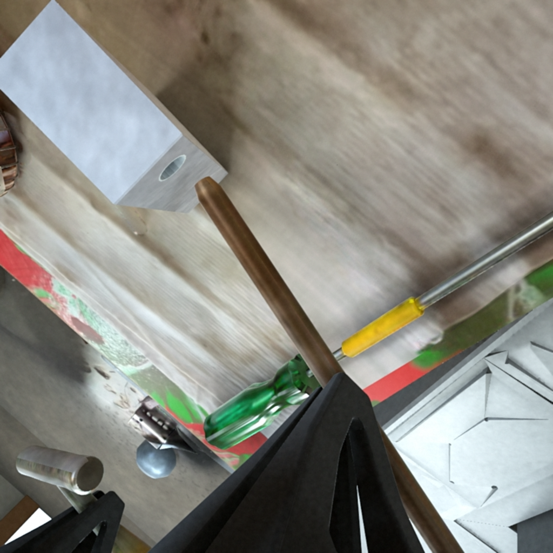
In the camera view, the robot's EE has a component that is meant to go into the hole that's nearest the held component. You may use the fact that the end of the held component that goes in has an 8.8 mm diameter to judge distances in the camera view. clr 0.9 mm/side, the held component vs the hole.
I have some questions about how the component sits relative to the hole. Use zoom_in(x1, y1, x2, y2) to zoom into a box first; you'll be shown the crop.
zoom_in(130, 90, 310, 270)
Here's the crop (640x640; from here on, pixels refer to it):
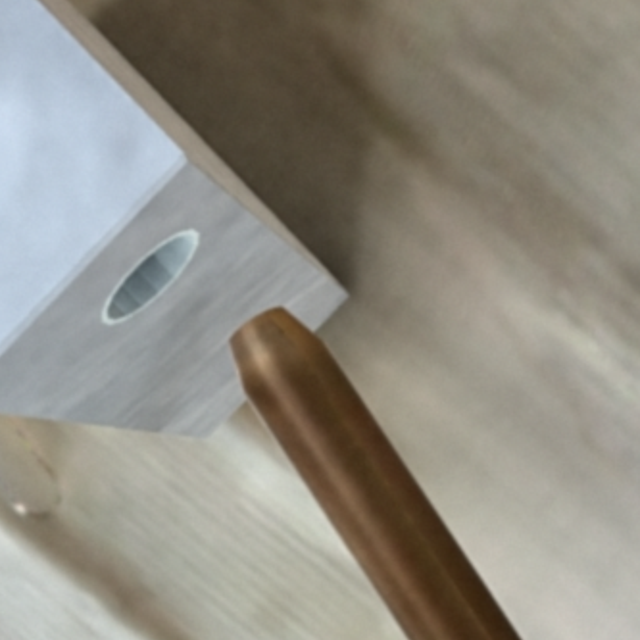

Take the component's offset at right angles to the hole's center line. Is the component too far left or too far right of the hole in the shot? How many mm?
Right, 3.9 mm

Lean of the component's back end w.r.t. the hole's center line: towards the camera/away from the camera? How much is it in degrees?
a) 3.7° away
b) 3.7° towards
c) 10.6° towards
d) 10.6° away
b

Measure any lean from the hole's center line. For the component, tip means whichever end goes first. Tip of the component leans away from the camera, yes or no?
Yes

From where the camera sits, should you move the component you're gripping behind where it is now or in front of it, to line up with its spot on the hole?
In front

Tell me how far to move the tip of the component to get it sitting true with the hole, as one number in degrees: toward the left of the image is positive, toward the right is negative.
10.5°

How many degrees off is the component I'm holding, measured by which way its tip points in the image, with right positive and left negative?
10.5°

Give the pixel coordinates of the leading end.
(256, 326)

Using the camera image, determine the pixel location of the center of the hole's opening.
(151, 277)

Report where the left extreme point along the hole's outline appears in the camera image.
(108, 319)

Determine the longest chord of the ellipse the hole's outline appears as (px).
119

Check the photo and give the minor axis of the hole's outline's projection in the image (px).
34

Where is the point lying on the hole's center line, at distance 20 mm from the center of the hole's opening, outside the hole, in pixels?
(306, 438)

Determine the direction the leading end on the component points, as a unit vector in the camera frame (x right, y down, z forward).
[-0.55, -0.83, 0.00]

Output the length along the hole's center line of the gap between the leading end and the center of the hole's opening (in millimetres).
9.3

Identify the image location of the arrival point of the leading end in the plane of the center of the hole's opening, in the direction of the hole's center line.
(185, 252)

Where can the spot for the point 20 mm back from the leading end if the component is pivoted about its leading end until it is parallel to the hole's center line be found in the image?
(408, 484)

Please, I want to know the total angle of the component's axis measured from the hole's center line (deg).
11.1
